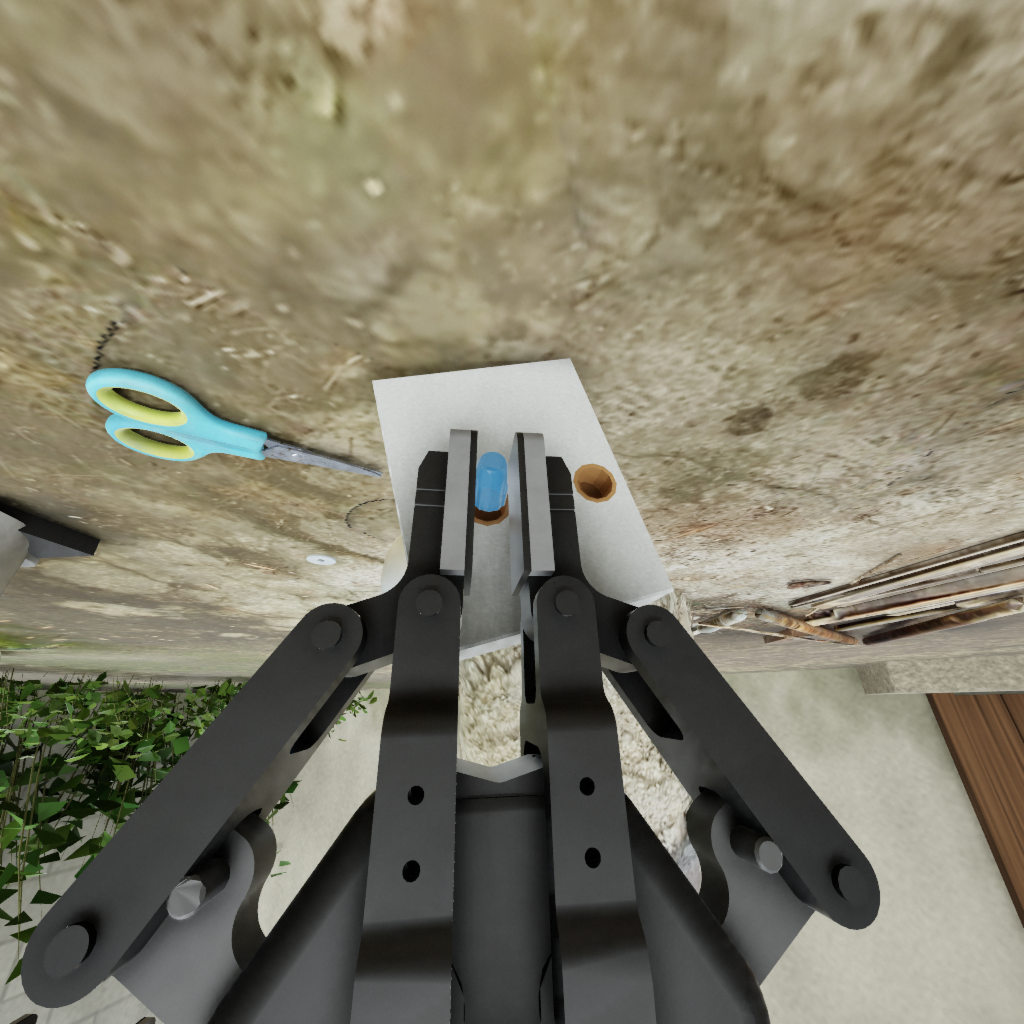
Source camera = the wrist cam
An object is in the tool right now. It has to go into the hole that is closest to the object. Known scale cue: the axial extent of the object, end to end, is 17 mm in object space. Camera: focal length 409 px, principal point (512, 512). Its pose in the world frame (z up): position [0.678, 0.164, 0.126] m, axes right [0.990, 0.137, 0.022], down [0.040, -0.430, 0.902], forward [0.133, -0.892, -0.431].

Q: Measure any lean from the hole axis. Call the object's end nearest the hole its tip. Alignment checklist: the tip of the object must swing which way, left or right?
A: left
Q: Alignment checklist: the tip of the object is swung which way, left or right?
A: right
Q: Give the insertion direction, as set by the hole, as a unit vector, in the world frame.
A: [0.00, -1.00, 0.00]
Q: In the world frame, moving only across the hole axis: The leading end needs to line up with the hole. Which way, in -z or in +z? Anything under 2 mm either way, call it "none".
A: none
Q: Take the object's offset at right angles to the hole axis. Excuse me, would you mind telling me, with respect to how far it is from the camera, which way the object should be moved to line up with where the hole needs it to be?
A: Nearer the camera
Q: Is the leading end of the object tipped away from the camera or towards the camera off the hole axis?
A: Towards
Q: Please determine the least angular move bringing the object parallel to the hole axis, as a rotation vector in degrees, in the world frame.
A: [9, 0, -1]
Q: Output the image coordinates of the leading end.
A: (488, 497)
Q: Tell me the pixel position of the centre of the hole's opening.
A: (487, 503)
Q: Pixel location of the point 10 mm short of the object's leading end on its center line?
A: (490, 477)
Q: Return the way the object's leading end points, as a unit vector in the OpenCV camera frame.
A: [-0.12, 0.57, 0.81]
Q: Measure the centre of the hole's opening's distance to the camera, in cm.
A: 13.0 cm
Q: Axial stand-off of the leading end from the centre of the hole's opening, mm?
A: 3 mm
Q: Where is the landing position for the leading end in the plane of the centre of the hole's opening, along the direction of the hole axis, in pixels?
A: (487, 502)
